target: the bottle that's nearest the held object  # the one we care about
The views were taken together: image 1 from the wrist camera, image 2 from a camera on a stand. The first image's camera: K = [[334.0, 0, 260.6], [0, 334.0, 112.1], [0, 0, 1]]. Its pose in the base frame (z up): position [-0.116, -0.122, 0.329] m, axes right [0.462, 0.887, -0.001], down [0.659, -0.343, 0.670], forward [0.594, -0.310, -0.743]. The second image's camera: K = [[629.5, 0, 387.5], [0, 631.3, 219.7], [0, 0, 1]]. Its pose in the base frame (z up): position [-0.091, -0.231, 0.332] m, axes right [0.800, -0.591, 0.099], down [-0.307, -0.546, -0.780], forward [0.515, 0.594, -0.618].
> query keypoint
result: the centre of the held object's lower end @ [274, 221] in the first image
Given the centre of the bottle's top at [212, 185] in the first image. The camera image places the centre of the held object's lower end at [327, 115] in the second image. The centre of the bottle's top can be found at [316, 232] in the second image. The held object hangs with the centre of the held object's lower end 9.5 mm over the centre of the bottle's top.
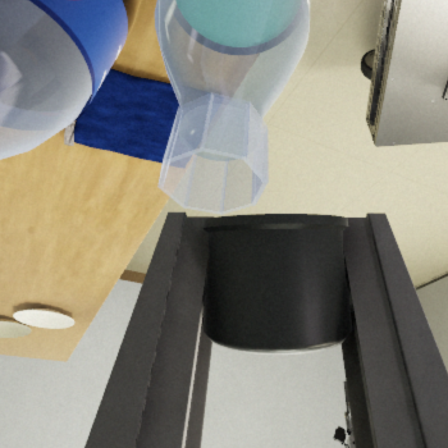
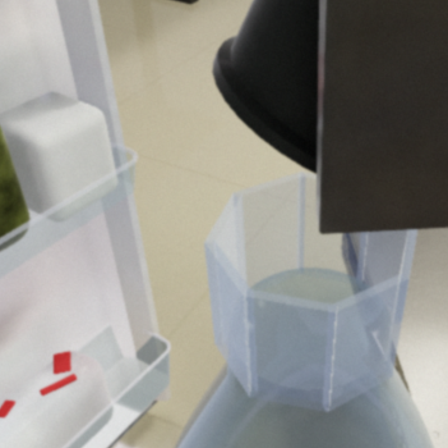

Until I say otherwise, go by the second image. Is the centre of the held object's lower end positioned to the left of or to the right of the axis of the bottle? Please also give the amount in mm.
right, 0.9 mm
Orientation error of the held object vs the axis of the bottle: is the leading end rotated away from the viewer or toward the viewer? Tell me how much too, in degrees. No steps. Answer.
toward, 3°
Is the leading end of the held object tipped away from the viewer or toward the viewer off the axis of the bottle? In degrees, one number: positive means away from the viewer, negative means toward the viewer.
-3
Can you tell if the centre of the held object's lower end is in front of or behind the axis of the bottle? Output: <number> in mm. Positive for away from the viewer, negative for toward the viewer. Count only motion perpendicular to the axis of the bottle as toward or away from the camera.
17.6
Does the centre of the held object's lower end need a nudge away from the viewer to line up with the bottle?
no
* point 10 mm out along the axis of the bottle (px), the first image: [207, 217]
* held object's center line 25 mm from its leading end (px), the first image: [277, 331]
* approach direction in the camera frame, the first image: [0.00, -0.67, 0.74]
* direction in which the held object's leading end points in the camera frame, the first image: [-0.01, -0.92, 0.38]
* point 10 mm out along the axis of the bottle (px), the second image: [318, 176]
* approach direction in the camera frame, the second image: [-0.10, 0.78, 0.62]
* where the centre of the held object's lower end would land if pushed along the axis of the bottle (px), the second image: [325, 165]
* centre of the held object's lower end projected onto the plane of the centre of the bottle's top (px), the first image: [273, 190]
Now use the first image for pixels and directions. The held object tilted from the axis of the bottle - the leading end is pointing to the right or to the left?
left
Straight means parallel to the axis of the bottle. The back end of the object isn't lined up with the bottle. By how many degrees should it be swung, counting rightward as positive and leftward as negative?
-2°
